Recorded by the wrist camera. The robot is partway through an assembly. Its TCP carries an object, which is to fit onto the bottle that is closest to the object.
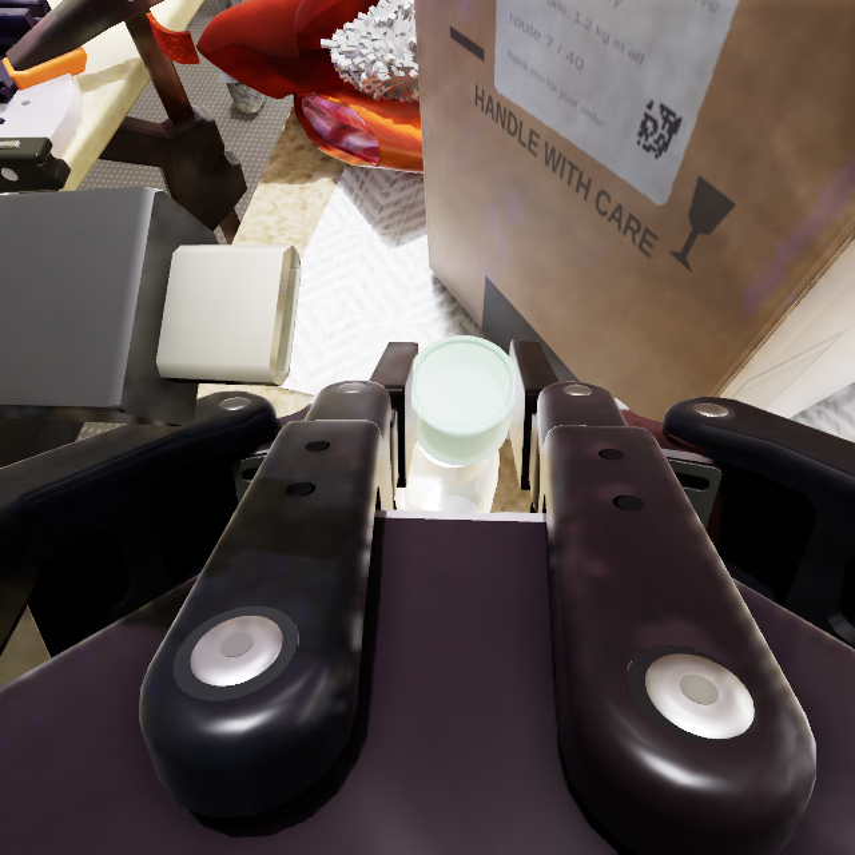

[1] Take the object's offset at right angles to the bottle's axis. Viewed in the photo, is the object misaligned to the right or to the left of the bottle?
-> Right

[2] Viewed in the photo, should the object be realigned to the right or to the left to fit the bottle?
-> Left

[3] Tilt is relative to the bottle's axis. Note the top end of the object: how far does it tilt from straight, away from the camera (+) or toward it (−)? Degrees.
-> -3.5°
